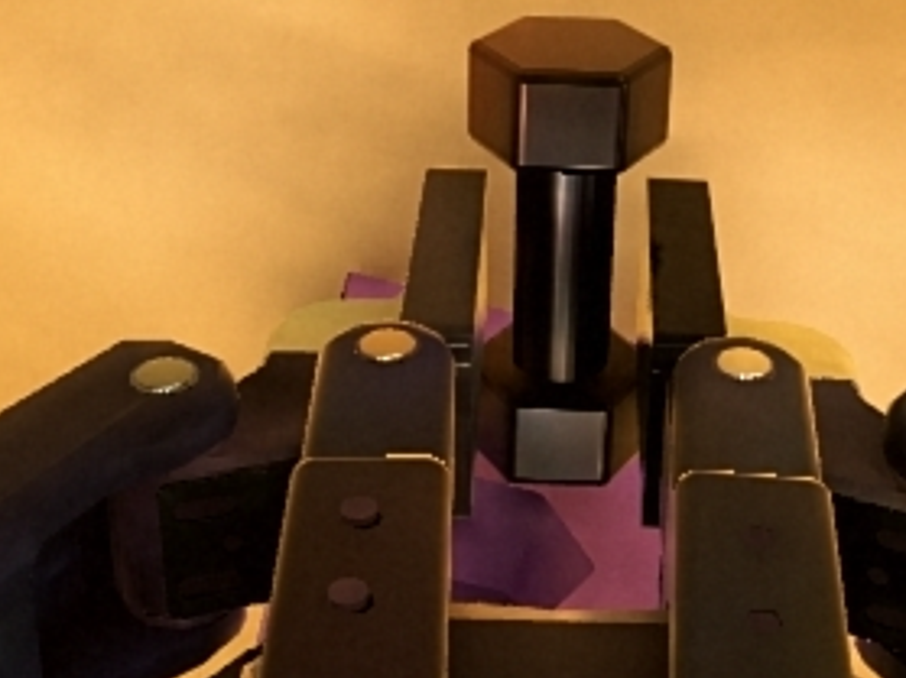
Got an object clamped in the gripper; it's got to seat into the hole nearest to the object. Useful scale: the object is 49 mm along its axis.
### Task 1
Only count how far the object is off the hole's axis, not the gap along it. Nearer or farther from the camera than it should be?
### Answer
farther
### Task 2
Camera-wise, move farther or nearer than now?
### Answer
Nearer
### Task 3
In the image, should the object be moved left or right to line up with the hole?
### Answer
Left
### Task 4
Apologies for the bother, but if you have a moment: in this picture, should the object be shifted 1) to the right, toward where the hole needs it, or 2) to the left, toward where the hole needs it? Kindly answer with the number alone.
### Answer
2
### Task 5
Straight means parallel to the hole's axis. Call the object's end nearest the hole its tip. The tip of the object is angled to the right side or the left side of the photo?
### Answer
It is angled to the right side.
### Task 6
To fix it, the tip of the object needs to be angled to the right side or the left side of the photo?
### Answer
It needs to be angled to the left side.
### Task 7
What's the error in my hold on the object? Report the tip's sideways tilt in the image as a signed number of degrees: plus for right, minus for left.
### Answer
14.6°
